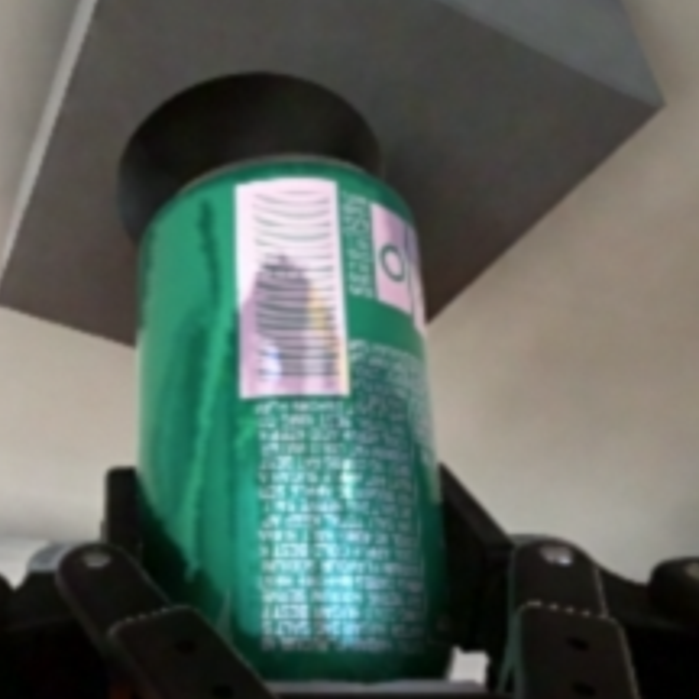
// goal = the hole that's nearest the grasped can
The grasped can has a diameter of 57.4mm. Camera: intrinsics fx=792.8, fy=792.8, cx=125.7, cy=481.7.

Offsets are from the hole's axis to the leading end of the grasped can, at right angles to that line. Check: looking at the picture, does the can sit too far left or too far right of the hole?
Too far right

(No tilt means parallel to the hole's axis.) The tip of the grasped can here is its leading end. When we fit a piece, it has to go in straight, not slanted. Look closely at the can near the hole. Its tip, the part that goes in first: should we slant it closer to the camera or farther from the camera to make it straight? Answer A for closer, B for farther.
B
